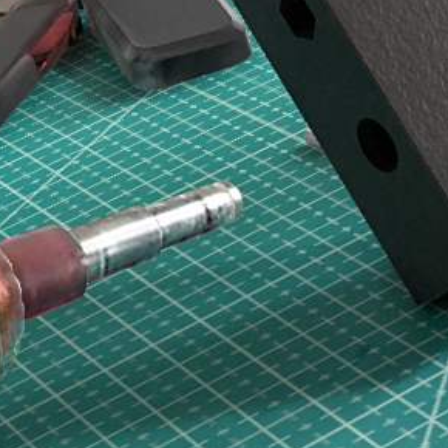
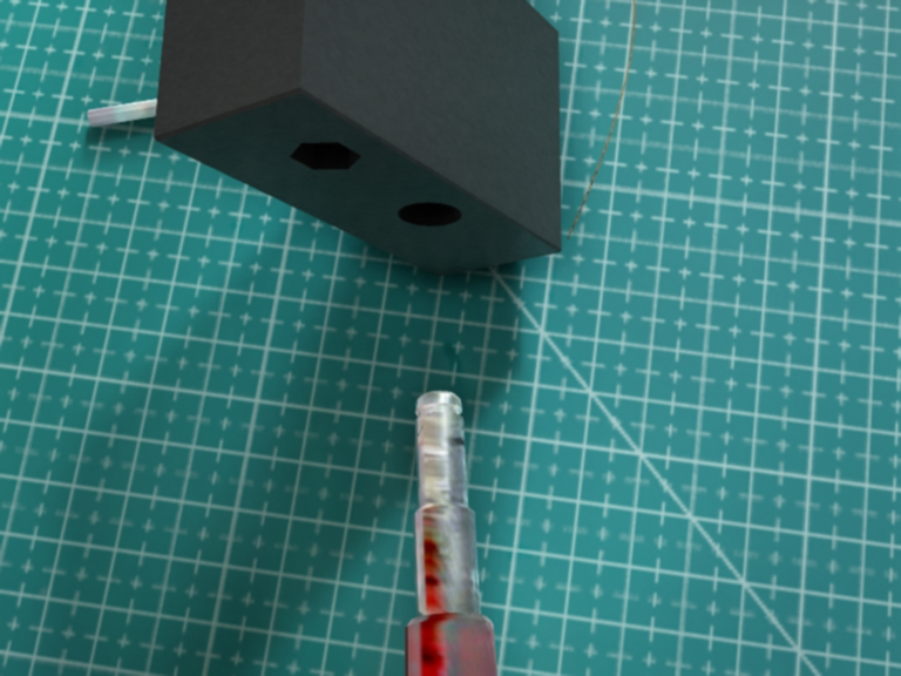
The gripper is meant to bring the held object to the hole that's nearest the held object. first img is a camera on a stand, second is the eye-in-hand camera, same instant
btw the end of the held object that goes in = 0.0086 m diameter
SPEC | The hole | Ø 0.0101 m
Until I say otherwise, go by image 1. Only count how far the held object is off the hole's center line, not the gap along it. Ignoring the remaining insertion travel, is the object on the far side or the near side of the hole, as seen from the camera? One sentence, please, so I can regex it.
It is on the near side.
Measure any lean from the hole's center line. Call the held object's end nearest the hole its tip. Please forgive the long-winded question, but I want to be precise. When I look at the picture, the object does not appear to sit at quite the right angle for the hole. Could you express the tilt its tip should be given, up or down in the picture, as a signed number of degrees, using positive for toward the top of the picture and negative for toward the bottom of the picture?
+7°
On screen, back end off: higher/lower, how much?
Higher, 7°
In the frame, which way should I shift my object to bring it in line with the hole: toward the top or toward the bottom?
bottom
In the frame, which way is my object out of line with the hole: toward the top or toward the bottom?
top
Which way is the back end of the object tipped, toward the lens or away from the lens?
Toward the lens
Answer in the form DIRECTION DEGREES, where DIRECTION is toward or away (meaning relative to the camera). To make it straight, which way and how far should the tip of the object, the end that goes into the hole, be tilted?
toward 9
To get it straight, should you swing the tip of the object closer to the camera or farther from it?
closer
